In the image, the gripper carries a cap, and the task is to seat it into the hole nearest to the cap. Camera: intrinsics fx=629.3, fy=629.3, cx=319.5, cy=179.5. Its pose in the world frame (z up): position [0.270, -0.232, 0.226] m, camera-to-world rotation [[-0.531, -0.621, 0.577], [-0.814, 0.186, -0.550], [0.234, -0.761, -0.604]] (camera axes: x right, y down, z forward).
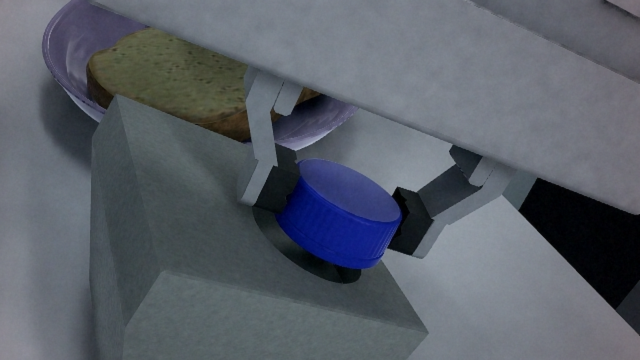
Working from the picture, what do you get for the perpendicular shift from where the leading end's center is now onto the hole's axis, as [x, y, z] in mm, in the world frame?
[3.6, 2.1, 0.9]

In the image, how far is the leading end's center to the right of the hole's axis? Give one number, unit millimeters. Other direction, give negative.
4.2

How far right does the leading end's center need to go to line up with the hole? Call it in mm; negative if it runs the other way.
-4.2

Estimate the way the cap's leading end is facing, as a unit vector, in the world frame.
[-0.07, 0.29, -0.95]

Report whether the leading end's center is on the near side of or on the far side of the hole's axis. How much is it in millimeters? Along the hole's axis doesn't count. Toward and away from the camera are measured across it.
Near side, 0.1 mm

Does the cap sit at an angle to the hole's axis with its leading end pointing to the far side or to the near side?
Far side

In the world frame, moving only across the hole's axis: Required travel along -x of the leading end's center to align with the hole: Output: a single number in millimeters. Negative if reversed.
-3.6

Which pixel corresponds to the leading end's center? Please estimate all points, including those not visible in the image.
(327, 231)

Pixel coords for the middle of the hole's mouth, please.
(308, 237)

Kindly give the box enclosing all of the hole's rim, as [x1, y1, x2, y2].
[252, 196, 361, 283]

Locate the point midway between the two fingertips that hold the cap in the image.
(328, 225)

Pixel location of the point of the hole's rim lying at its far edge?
(322, 218)

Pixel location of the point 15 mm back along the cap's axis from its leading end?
(347, 196)

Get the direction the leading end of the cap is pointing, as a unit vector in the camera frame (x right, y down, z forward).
[-0.42, 0.82, 0.38]

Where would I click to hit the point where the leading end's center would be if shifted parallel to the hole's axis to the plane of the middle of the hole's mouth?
(317, 245)

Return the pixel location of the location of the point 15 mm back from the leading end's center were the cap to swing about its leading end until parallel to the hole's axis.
(352, 198)
